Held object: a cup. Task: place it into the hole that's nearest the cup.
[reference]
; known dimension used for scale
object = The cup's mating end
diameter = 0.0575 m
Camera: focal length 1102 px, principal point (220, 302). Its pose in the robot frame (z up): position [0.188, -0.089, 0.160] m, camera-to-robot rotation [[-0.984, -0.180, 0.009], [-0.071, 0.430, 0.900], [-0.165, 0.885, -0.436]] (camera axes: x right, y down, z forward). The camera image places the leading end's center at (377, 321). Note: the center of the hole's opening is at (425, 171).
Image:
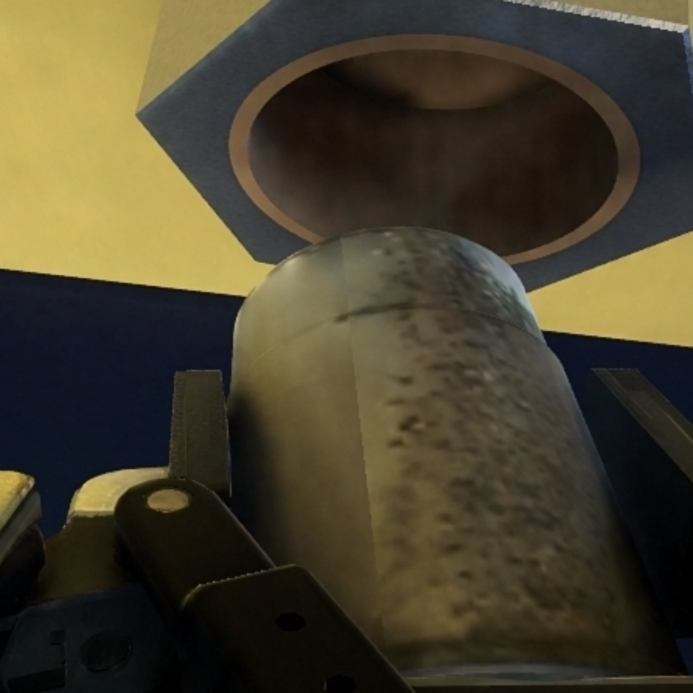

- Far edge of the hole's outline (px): (414, 261)
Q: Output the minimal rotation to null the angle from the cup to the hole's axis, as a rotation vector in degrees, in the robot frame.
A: [-14, 10, 0]
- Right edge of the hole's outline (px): (617, 187)
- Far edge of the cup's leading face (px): (376, 403)
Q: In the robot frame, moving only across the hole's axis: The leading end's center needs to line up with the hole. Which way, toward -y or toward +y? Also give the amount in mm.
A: 11.8 mm -y
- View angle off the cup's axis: 52°
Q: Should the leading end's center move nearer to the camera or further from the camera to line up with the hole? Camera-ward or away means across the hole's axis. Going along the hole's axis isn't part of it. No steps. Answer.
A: Nearer
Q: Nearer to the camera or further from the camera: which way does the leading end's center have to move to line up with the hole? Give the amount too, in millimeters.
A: 11.1 mm nearer
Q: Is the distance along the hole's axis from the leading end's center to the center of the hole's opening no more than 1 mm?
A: No
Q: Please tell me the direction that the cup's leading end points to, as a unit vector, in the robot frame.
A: [0.17, 0.24, -0.96]
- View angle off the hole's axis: 56°
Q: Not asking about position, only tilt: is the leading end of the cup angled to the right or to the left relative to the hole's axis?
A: Left
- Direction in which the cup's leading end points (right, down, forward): [-0.02, -0.77, 0.64]
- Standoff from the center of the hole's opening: 23.2 mm
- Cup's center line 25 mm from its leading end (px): (396, 450)
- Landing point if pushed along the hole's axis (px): (391, 203)
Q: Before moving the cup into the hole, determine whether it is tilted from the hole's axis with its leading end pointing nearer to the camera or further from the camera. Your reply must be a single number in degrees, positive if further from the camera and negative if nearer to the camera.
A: 12
